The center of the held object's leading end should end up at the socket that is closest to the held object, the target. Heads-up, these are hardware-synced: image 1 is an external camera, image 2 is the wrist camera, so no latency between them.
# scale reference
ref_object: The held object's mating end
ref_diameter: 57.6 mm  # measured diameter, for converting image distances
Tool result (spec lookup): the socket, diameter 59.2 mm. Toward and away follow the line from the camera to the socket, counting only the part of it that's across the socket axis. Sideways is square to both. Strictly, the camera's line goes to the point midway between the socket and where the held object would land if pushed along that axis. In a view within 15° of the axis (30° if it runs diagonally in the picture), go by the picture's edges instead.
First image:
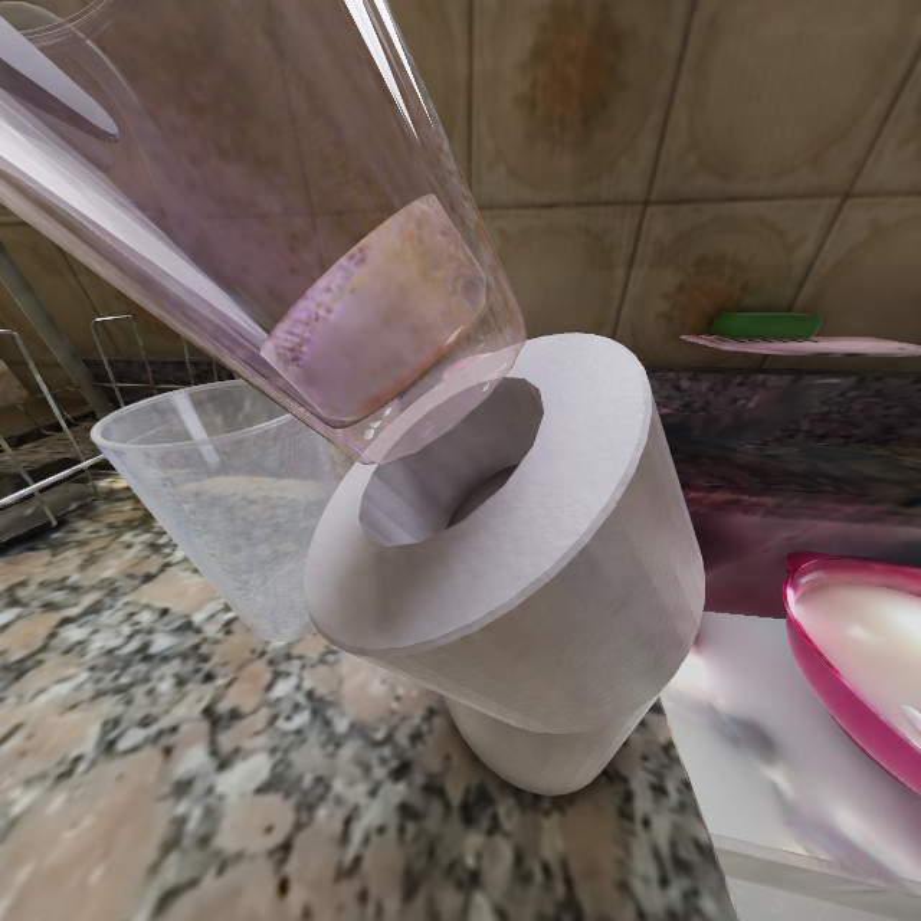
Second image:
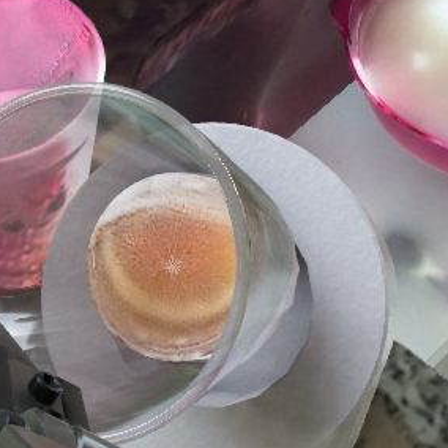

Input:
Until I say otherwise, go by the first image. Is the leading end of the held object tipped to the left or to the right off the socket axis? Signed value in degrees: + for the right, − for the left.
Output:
1
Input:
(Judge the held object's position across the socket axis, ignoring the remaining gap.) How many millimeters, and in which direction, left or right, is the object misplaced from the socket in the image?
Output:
8.7 mm, right
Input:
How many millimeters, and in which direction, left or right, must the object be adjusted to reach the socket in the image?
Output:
8.7 mm, left
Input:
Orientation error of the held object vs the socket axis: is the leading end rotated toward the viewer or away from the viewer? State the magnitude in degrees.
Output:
toward, 2°
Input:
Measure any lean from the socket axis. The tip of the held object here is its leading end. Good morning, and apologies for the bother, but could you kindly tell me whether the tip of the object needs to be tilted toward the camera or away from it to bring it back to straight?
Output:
Away
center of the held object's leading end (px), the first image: x=438, y=393
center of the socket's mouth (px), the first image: x=441, y=448
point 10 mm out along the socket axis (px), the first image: x=418, y=422
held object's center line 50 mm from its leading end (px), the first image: x=254, y=165
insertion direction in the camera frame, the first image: [0.56, 0.66, 0.51]
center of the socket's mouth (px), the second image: x=205, y=298
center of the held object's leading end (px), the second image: x=205, y=267
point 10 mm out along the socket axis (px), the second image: x=197, y=298
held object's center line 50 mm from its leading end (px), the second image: x=145, y=264
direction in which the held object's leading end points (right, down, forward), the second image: [0.34, 0.11, 0.93]
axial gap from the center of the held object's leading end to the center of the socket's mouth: 12.7 mm
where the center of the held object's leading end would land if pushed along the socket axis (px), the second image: x=216, y=268
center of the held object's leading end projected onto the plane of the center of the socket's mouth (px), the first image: x=467, y=429
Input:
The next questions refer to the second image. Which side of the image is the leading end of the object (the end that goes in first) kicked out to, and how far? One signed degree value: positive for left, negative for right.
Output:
-2°
